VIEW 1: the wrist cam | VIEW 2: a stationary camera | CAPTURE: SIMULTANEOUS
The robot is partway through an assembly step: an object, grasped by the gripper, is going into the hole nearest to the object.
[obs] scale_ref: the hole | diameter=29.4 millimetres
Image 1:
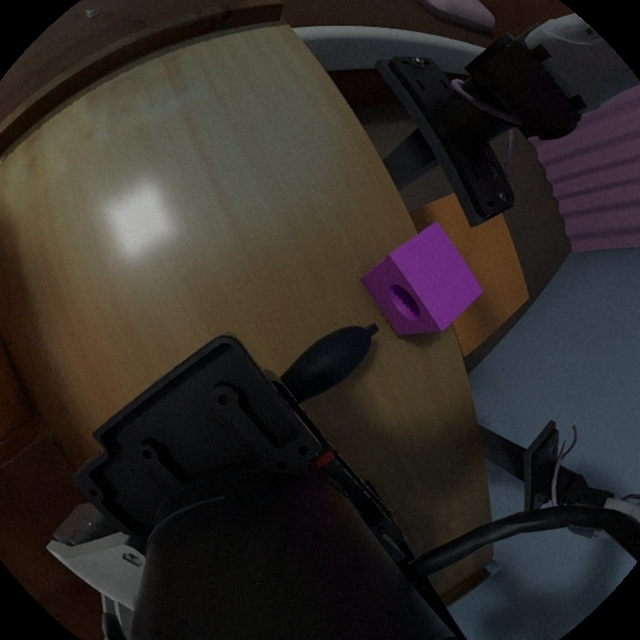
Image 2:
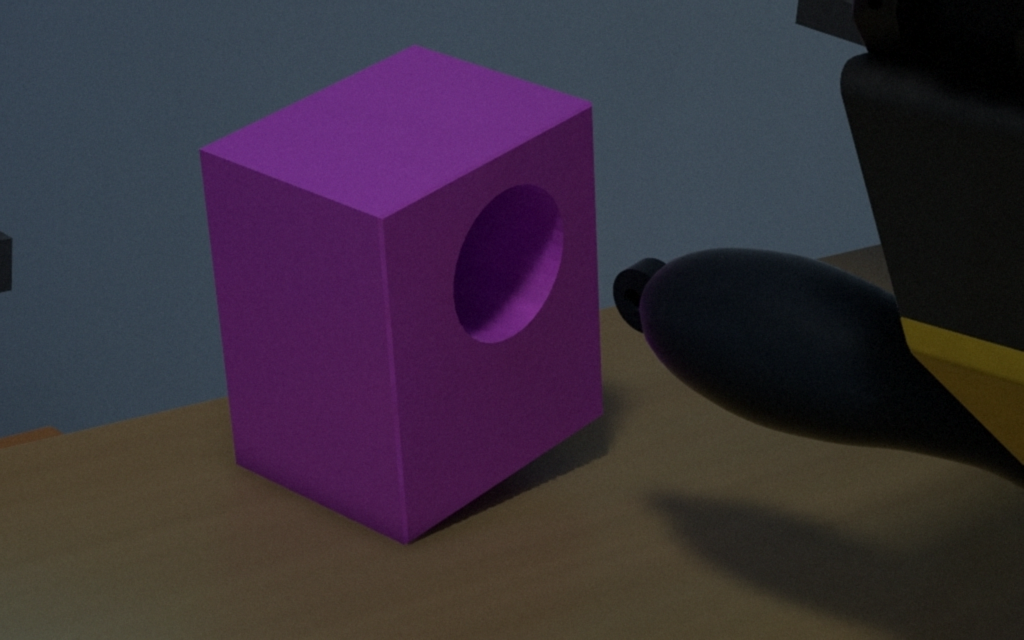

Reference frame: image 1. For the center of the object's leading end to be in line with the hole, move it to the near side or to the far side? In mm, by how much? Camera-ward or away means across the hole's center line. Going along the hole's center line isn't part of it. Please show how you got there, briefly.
Image 1: leading end at (376, 325), hole at (404, 303)
Image 2: leading end at (622, 287), hole at (509, 263)
Let g be the gap along the axis, d the offset away from image 1's camera, and s the offset downward in image 1
s ≈ 0.1 mm
In image 1 it looks 22.0 mm out along the axis: 0.91 g + 0.43 d = 22.0
In image 2 it looks -3.2 mm across the axis (down is positive): 0.71 d - 0.71 s = -3.2
Solving: g = 26.3 mm, d = -4.4 mm
Final answer: Far side, 4.4 mm
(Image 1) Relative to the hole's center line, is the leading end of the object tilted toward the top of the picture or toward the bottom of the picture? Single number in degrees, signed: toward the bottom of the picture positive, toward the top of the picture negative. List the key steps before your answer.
Leading end at (376, 325)
50 mm back along its center line: (310, 375)
If it were straight, that would be at (310, 376)
The difference has a component of 0.5 px toward the top of the picture
At about 1.73 px/mm, that's 0.5 / 1.73 = 0.3 mm
Its tail end leans asin(0.3 / 50) = 0° that way
Final answer: 0
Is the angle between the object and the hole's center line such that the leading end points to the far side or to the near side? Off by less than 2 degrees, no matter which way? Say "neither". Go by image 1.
Far side
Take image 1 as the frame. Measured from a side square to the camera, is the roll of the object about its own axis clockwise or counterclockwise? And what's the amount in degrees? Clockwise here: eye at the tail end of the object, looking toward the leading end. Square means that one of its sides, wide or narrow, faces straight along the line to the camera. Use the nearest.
Clockwise, 8 degrees
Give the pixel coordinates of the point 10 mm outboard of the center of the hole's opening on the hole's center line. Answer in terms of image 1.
(393, 311)
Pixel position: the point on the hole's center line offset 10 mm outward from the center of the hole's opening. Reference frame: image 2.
(552, 280)
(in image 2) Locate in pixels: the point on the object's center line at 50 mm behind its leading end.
(863, 368)
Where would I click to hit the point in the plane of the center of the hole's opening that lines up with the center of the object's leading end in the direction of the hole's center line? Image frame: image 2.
(506, 243)
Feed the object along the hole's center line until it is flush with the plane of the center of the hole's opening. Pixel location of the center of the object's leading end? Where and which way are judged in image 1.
(406, 301)
